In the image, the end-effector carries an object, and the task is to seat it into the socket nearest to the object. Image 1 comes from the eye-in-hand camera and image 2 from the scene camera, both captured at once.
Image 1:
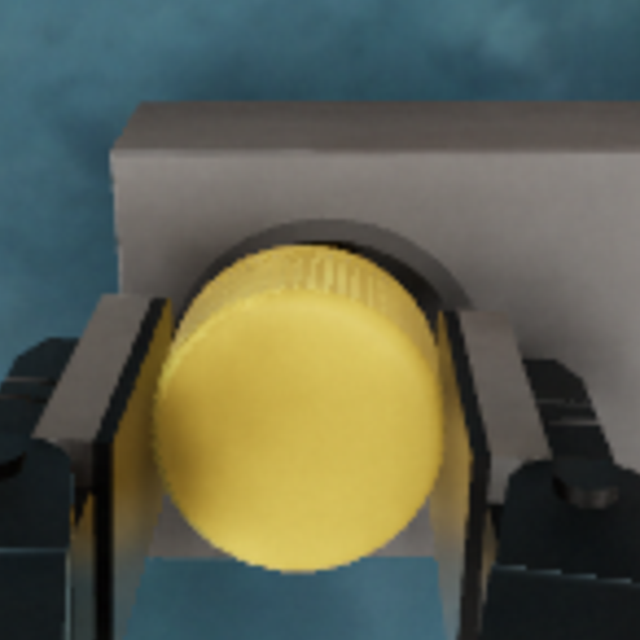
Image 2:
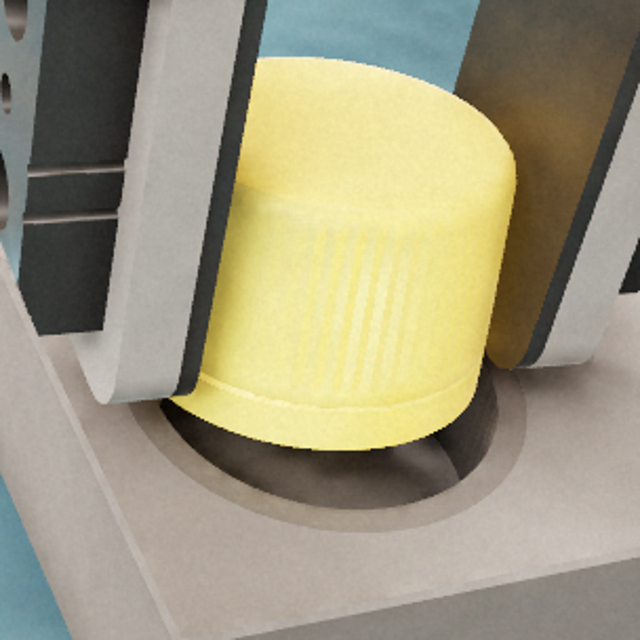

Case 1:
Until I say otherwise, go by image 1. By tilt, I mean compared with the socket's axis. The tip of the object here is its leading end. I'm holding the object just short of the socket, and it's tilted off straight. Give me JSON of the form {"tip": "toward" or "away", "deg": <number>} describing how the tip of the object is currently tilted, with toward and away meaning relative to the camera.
{"tip": "away", "deg": 10}
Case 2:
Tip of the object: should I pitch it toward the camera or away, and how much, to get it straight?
Toward, 10°
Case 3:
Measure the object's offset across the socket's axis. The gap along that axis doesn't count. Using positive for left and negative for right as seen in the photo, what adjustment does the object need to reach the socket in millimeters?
-2.4 mm
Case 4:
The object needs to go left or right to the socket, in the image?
Right
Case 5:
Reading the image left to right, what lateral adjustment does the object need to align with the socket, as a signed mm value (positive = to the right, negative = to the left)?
+2.4 mm
